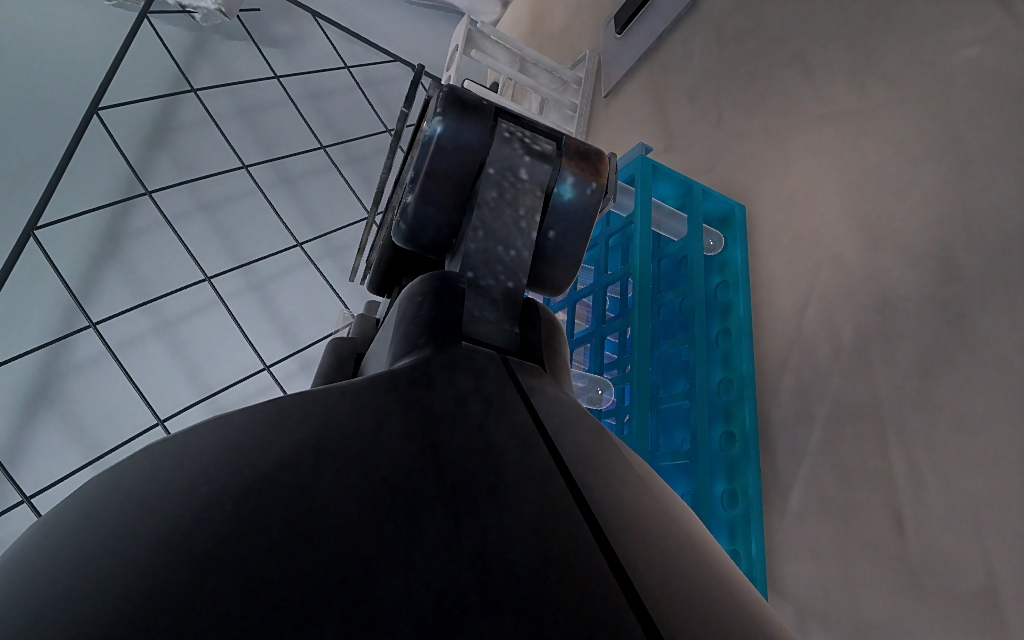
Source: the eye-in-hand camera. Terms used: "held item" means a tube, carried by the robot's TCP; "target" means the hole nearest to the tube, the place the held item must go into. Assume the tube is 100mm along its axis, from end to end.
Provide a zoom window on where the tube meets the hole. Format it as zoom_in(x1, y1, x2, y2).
zoom_in(560, 310, 700, 450)
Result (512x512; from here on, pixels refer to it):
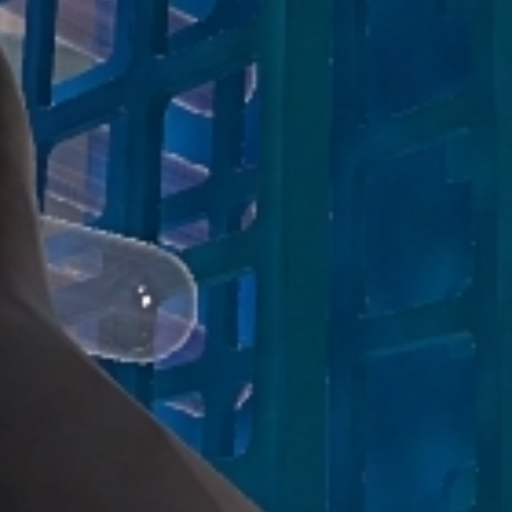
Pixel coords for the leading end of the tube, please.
(185, 314)
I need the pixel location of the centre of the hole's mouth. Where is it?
(191, 371)
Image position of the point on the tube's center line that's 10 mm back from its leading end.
(103, 294)
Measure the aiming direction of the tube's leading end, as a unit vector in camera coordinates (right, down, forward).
[0.87, 0.26, 0.42]
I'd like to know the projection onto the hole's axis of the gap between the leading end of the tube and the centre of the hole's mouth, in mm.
2 mm
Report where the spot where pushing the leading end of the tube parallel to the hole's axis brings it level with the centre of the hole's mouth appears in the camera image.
(204, 319)
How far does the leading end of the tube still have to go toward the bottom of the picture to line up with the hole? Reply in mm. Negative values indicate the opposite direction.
5
